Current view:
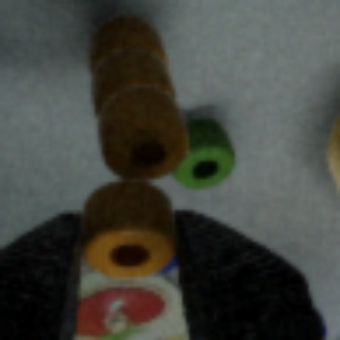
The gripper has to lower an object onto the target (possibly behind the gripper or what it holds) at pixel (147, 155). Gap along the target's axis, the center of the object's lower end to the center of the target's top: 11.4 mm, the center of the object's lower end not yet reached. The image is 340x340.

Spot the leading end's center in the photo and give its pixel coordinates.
(127, 205)

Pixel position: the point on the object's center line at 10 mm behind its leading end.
(128, 231)

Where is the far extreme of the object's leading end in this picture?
(133, 230)

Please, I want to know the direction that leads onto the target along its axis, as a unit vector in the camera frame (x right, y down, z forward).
[-0.15, -0.63, 0.76]

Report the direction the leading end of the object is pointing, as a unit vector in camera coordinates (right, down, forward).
[-0.03, -0.63, 0.77]

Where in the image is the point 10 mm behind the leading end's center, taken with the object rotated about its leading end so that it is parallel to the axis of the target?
(132, 230)

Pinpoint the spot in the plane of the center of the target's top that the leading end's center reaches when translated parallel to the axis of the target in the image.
(122, 177)

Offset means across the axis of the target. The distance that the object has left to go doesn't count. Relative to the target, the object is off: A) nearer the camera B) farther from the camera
B

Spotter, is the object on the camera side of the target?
No

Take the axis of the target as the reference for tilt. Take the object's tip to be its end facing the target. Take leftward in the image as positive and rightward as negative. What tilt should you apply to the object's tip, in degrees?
7°
